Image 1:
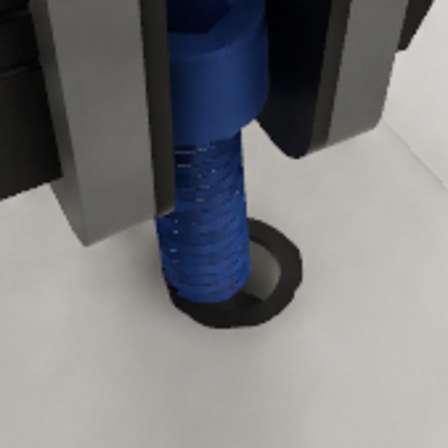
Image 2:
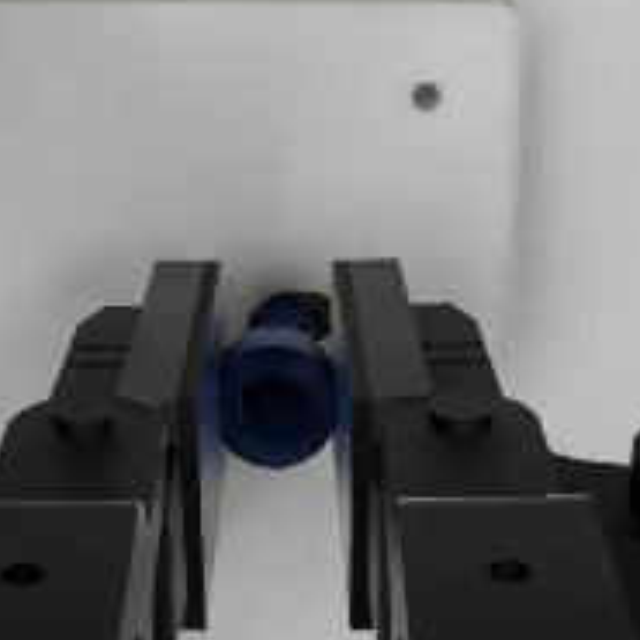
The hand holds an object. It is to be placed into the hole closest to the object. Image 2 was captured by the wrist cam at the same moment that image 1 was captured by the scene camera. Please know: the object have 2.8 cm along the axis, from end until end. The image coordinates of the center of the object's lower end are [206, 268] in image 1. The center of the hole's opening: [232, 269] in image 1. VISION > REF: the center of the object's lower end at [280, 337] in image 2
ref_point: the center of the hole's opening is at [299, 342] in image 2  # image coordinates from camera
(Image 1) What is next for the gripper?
Tilt the object's back end 6 degrees nearer to the camera, pivoting on its leading end. Move the object 2.4 mm to the right. Then push it straight in.
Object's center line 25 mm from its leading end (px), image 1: [187, 45]
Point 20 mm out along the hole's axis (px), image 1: [231, 117]
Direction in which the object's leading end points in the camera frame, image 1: [0.03, 0.79, 0.61]
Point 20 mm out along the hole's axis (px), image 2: [297, 411]
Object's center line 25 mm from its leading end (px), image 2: [277, 399]
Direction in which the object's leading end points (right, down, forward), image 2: [0.00, -0.07, 1.00]
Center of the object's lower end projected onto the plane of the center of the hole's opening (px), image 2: [280, 335]
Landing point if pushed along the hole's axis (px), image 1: [206, 272]
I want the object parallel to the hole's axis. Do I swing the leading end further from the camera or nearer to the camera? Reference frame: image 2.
Nearer
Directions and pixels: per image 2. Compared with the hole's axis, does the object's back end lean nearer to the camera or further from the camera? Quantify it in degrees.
Nearer, 6 degrees
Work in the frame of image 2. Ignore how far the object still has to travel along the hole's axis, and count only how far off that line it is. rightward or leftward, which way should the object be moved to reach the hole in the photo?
rightward
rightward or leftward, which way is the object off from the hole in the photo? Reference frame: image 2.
leftward
